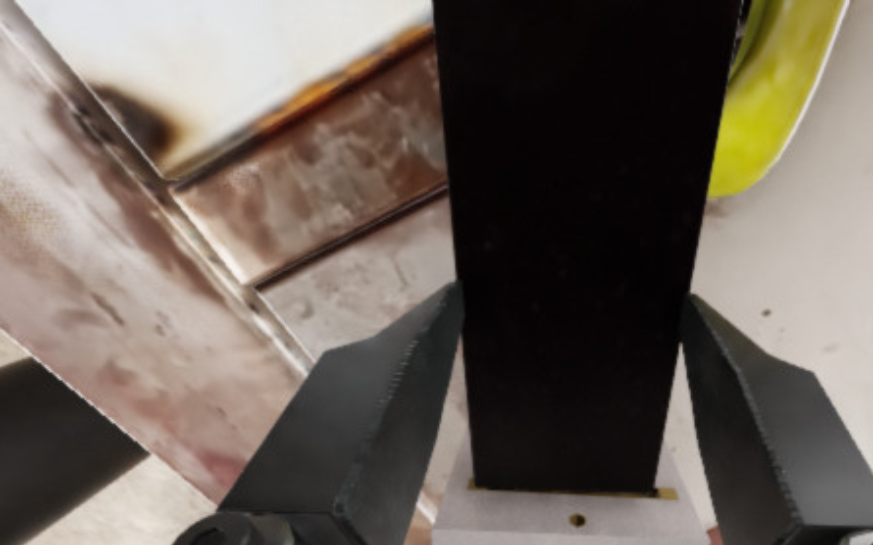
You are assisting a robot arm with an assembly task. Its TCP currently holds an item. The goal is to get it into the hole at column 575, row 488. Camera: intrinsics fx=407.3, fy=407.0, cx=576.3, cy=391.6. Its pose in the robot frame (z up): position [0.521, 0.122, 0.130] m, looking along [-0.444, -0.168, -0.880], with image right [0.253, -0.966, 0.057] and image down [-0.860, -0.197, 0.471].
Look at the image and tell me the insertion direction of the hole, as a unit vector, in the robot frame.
[-0.99, -0.14, 0.00]
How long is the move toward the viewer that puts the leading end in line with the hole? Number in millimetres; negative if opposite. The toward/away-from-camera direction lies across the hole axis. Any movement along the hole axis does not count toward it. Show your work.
Leading end at (564, 488), hole at (575, 488)
Gap along the axis ≈ 4.2 mm
Pushed straight in, it lands at (562, 499)
Its miss has a component of 11.8 px toward the viewer
Scale that way ≈ 2.27 px/mm
Offset = 11.8 / 2.27 = 5.2 mm
Answer: -5.2
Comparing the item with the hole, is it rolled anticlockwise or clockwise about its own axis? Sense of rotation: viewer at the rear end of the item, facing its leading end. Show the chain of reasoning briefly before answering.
Across its leading end, its midline runs from (475, 485) to (652, 491)
Matched to the hole, that would run from (474, 487) to (651, 488)
So it's rolled about 2° clockwise
Answer: Clockwise
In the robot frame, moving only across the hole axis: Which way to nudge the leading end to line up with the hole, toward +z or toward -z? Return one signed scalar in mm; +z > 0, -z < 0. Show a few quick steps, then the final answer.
Move to the right ≈ 3.3 mm, along [0.14, -0.98, 0.13]
Move away from the viewer ≈ 5.2 mm, along [0.02, -0.13, -0.99]
z: 3.3 × 0.13 + 5.2 × -0.99 = -4.7 mm
Answer: -4.7
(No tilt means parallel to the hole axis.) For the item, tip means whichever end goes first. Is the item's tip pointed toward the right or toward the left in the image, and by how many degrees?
Toward the right, 3°
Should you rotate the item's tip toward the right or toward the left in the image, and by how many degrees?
Toward the left, 3°
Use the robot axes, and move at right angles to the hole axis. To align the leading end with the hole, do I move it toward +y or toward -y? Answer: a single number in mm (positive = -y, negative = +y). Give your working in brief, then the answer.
Move to the right ≈ 3.3 mm, along [0.14, -0.98, 0.13]
Move away from the viewer ≈ 5.2 mm, along [0.02, -0.13, -0.99]
y: 3.3 × -0.98 + 5.2 × -0.13 = -3.9 mm
Answer: 3.9
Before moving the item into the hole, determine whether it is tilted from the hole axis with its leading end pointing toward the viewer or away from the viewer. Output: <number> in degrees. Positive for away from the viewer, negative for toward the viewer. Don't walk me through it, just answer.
1
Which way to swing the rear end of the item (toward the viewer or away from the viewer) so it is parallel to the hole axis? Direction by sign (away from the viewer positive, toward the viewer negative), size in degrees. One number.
1
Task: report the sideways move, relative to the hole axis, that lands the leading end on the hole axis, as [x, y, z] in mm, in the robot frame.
[0.6, -3.9, -4.7]
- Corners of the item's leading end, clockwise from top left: (476, 481), (651, 487), (653, 494), (473, 488)
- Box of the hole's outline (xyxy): [486, 479, 661, 498]
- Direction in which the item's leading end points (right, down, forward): [-0.05, 0.88, 0.47]
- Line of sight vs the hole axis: 49°
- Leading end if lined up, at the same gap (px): (576, 478)
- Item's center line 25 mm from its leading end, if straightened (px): (573, 415)
